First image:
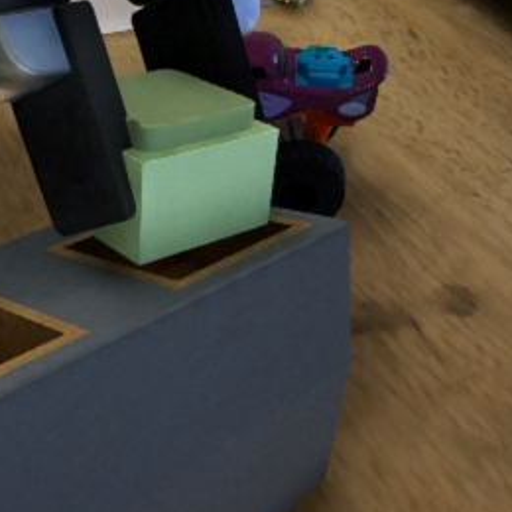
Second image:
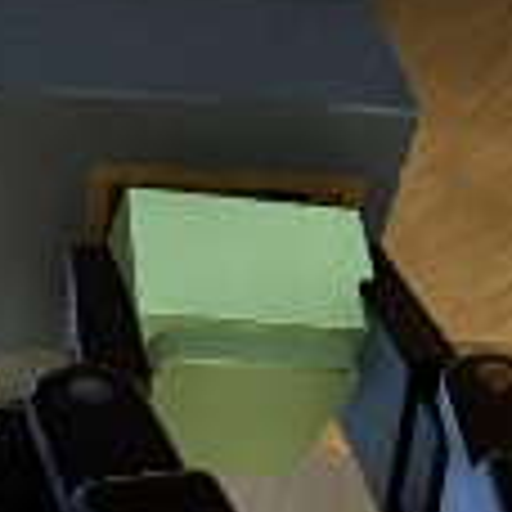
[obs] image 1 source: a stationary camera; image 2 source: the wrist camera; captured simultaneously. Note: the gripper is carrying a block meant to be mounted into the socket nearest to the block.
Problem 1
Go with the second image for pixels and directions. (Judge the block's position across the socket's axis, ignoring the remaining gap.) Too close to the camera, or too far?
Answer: Too close.

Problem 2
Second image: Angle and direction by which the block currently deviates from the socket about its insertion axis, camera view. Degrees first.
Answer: 6° clockwise

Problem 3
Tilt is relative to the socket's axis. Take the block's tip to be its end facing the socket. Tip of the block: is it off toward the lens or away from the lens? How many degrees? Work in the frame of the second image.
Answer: Toward the lens, 11°

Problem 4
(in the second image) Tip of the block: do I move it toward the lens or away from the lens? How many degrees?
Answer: Away from the lens, 11°

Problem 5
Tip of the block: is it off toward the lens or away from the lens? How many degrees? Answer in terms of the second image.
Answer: Toward the lens, 11°

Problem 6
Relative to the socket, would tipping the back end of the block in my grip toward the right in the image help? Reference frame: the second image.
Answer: Yes

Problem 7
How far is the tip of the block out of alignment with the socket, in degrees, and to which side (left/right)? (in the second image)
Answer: 2 degrees, right

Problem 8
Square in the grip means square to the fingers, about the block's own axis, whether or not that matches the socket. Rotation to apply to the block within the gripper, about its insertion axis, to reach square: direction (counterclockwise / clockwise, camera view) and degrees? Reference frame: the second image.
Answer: counterclockwise, 9°
